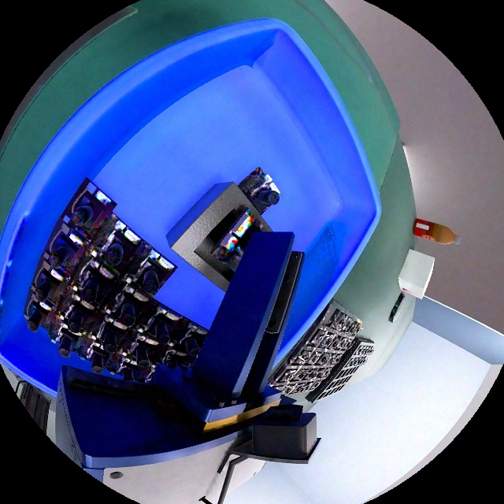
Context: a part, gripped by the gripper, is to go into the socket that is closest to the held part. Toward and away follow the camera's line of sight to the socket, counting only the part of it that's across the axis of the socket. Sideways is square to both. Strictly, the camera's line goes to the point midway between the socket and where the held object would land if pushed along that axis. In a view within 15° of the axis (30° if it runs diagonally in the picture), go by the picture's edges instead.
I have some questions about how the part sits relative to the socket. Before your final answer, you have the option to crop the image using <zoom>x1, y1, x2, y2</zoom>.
<zoom>180, 180, 320, 320</zoom>
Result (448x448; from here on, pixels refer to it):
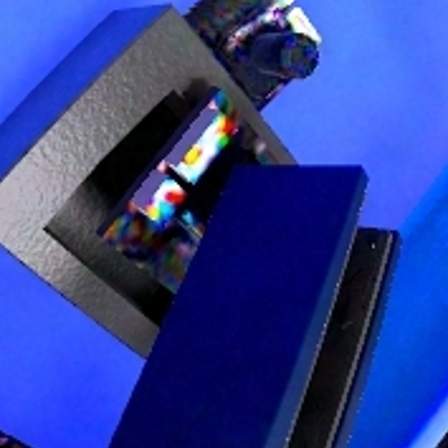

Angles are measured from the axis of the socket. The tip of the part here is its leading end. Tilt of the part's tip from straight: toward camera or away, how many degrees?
Toward, 12.3°

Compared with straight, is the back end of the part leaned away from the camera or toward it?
Away from the camera

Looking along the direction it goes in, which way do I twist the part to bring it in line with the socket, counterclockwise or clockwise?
Twist it 3.5° clockwise.

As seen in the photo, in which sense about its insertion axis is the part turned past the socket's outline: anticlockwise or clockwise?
anticlockwise

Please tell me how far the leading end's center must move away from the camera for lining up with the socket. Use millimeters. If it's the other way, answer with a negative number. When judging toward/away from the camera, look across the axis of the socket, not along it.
-3.7

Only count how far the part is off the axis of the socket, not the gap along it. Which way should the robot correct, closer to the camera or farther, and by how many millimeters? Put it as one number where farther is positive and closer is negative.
-3.7 mm

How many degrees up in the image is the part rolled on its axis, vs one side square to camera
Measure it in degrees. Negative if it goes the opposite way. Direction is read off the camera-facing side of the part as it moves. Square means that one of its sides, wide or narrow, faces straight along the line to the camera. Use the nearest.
11.5

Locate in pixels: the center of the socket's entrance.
(167, 216)

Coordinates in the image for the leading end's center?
(204, 206)

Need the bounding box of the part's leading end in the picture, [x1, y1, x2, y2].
[94, 85, 291, 311]

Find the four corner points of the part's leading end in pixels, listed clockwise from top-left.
(212, 85), (291, 186), (197, 311), (94, 232)

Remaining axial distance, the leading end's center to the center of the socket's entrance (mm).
5.4 mm

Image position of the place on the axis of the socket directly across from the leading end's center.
(177, 223)

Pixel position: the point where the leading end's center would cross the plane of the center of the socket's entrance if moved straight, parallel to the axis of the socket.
(193, 200)

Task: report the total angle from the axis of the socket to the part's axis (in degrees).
12.3
